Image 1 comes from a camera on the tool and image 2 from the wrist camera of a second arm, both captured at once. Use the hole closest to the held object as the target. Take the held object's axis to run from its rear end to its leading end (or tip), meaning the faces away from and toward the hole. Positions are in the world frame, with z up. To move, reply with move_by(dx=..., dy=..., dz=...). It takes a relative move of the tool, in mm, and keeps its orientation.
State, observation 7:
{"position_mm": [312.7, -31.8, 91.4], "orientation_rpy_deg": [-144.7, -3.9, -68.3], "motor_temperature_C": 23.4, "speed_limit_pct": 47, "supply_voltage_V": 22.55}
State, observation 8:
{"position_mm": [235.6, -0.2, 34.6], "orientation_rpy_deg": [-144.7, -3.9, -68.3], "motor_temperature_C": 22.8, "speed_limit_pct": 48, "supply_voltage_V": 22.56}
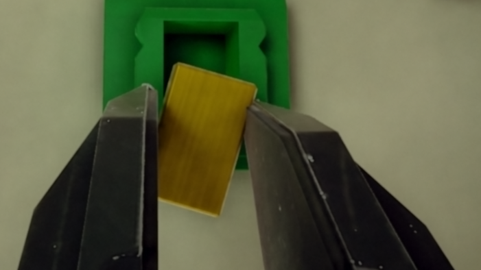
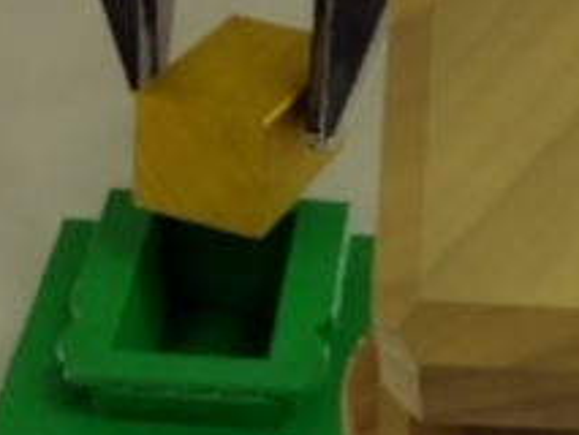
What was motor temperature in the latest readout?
22.8 C
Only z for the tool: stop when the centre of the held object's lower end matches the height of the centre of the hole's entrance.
move_by(dx=0.0, dy=0.0, dz=-6.1)
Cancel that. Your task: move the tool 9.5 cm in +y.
move_by(dx=0.0, dy=95.0, dz=0.0)
